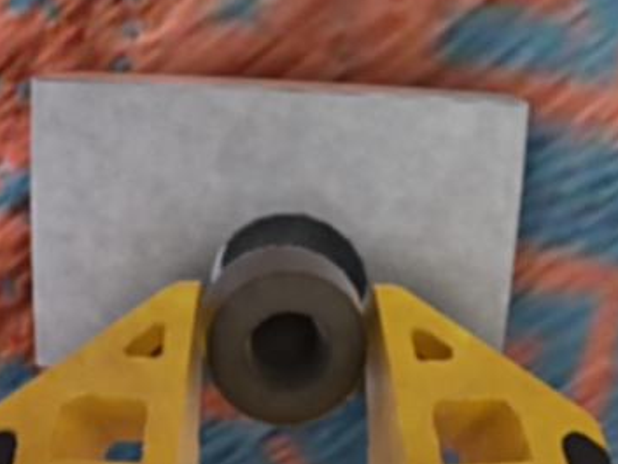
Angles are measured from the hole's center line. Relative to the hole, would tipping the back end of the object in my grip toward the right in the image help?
No

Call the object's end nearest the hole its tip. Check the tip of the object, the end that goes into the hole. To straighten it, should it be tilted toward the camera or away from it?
Toward the camera

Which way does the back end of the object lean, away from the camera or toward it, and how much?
Toward the camera, 6 degrees.

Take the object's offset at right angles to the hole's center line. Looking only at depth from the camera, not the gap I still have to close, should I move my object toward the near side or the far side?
Toward the near side.

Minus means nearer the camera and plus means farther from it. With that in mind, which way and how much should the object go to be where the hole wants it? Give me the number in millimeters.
-2 mm

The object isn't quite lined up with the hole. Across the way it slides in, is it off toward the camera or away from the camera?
away
